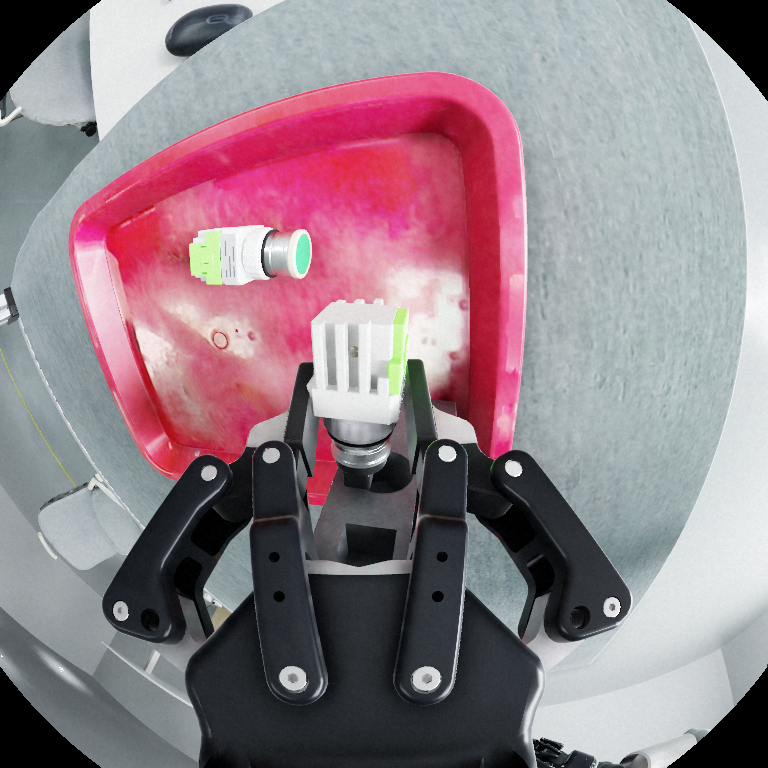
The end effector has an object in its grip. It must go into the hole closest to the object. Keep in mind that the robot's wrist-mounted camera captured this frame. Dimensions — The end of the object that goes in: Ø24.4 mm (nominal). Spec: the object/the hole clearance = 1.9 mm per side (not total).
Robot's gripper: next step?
Move the object 9 mm to the right and 4 mm away from the viewer. Then push it straight in.
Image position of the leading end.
(361, 472)
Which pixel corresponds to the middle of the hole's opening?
(382, 470)
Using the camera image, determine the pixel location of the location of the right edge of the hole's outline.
(413, 470)
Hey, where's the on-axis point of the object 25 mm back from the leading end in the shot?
(360, 426)
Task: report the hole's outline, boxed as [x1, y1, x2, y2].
[351, 450, 413, 493]
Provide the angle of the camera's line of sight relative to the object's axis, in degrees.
44.9 degrees
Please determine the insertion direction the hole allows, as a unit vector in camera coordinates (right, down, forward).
[-0.02, 0.88, 0.48]
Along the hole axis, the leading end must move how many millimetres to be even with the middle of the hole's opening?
2 mm
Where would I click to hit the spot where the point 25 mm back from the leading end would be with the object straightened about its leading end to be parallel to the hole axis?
(360, 426)
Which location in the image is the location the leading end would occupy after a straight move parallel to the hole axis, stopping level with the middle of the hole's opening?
(361, 475)
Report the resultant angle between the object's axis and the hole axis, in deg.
0.9 degrees
